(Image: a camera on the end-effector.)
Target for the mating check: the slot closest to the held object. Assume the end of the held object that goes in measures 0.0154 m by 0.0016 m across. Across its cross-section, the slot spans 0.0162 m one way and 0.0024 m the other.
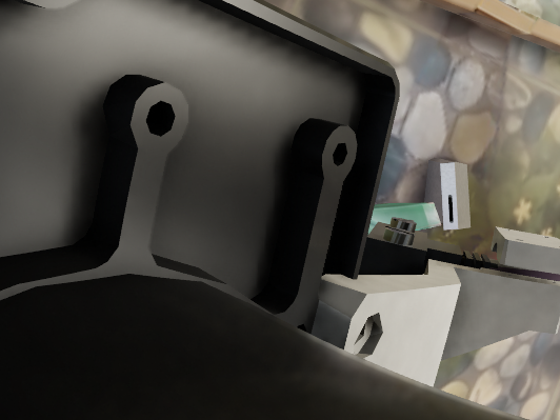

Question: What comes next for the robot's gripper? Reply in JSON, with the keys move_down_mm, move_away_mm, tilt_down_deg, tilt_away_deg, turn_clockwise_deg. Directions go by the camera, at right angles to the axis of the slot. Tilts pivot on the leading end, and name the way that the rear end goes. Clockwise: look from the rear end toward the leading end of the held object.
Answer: {"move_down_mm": -3.0, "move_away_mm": 0.7, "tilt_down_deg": -1, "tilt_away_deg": -4, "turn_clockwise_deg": 16}
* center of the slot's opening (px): [450, 208]
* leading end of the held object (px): [436, 214]
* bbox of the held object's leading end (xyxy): [431, 202, 441, 226]
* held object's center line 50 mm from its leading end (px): [398, 217]
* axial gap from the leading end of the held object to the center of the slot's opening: 30.1 mm
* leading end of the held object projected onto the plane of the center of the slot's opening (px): [451, 213]
